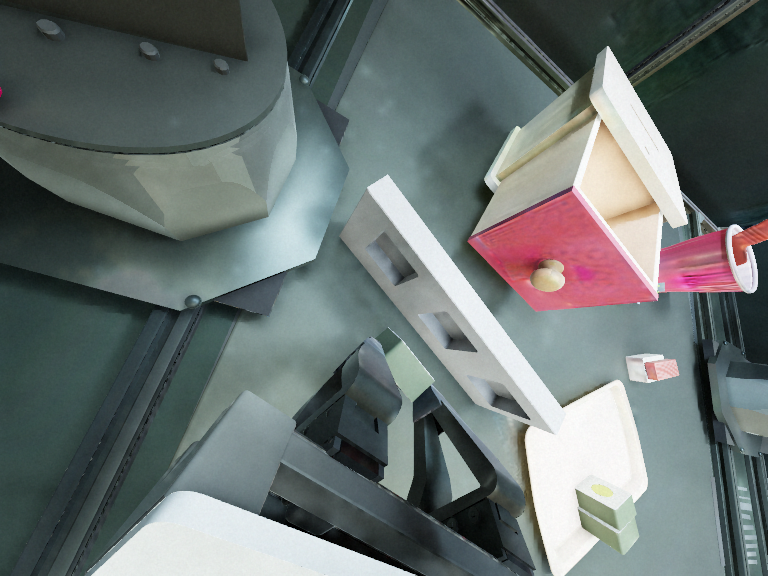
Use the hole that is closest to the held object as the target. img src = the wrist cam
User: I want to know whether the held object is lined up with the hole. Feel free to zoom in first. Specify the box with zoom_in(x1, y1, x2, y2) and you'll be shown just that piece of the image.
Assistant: zoom_in(360, 250, 510, 400)
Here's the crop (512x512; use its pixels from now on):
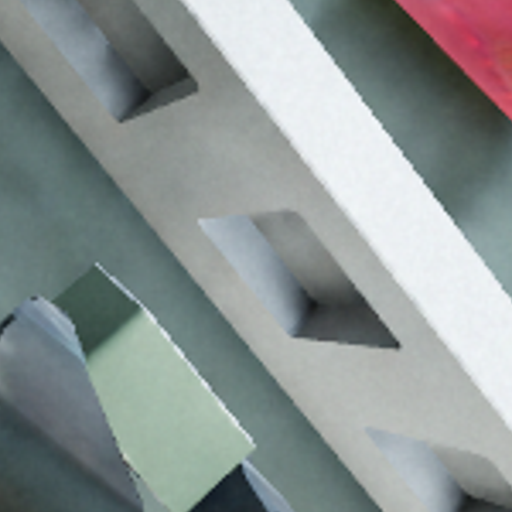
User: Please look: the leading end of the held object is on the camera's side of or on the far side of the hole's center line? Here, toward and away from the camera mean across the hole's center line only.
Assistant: Camera's side
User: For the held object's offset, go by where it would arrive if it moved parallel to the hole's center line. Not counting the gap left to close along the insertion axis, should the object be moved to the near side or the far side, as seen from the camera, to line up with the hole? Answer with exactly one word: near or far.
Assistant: far
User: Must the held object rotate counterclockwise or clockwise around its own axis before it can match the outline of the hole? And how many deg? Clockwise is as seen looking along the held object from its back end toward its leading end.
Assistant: 5° counterclockwise
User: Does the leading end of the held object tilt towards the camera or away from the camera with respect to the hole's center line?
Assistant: Towards
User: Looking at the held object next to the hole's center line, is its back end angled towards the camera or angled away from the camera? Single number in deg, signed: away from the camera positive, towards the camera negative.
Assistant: 14
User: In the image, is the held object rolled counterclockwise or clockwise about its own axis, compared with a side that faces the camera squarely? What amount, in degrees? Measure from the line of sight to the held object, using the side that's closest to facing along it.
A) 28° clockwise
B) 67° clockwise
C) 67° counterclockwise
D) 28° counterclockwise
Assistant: A
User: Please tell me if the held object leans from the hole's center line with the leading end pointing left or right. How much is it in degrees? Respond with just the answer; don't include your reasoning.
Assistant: 8° right
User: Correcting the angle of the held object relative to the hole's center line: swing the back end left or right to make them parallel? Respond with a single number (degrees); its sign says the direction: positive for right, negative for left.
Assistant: 8
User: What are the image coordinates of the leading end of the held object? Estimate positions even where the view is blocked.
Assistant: (170, 347)
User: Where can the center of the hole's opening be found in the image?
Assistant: (292, 280)
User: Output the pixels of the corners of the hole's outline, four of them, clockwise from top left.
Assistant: (195, 220), (295, 208), (406, 351), (289, 337)
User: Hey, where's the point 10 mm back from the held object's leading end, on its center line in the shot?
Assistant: (134, 379)
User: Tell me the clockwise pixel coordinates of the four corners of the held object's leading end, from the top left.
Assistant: (94, 259), (145, 307), (261, 451), (189, 377)
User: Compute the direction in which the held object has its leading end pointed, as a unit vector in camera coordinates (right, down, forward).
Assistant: [0.76, -0.63, 0.14]
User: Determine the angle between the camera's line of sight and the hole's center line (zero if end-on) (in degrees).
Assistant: 64
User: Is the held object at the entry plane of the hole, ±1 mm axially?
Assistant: No
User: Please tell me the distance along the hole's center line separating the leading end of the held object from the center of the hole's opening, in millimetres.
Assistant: 34.7
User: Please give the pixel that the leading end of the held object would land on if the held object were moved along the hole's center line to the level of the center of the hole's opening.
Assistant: (266, 236)
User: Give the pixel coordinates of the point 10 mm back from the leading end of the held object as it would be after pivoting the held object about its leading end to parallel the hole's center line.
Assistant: (139, 382)
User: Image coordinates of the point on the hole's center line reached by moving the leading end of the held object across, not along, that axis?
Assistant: (200, 391)
